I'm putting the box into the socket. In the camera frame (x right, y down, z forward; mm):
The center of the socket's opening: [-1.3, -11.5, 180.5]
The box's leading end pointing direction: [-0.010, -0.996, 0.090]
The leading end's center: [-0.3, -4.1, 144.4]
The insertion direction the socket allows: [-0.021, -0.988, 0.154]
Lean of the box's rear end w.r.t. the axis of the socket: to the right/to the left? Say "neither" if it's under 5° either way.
neither
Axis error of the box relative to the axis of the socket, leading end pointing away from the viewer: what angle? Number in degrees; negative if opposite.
-4
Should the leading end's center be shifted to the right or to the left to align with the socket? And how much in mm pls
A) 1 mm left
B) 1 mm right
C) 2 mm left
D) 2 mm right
A
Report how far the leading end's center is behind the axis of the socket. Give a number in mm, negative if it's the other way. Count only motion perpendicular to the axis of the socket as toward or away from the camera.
-35
